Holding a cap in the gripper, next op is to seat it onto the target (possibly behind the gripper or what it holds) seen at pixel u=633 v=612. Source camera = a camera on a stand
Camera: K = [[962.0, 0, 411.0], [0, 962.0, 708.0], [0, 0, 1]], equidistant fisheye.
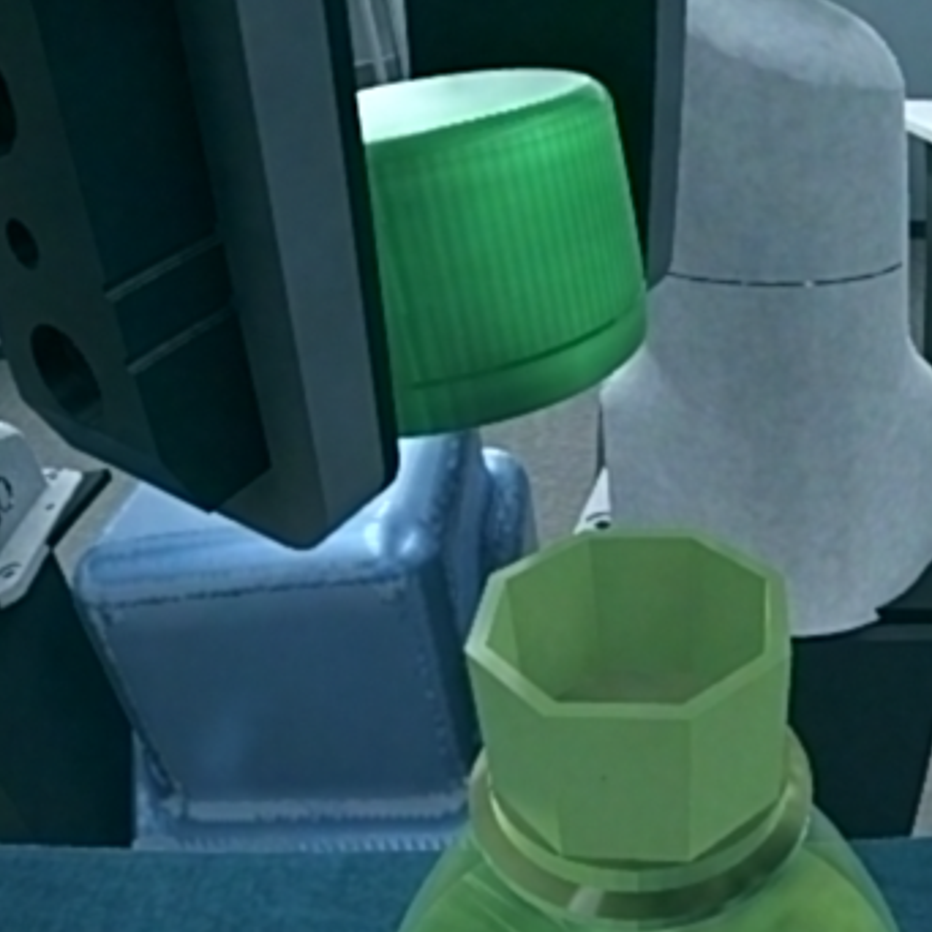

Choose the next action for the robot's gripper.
Swing the cap's top 3° away from the viewer, pivoting on its lower end. Move the cap 11.2 mm to the right and 11.6 mm toward the viewer. Then guide it straight on.
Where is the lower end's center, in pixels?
(443, 342)
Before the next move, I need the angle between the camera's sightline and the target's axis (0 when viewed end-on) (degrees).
54°
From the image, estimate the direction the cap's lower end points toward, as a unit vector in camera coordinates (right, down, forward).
[0.20, 0.70, 0.68]
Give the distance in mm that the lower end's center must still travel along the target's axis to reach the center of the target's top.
18.7 mm
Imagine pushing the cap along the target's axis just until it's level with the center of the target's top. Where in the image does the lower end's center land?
(482, 549)
